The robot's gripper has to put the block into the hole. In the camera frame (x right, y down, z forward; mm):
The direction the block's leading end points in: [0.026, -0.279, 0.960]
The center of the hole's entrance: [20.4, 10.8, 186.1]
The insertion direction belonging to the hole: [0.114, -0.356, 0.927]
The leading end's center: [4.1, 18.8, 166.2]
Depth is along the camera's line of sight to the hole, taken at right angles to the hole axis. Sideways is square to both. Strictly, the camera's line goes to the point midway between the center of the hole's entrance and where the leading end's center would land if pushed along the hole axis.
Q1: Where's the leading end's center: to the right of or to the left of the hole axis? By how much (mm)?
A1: 13.7 mm left

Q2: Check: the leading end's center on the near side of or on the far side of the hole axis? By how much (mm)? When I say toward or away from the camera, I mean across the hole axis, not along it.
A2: 1.3 mm to the far side

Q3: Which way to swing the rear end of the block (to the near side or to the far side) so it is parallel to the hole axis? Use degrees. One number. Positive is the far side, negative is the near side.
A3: 5.2

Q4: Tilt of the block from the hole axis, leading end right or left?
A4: Left
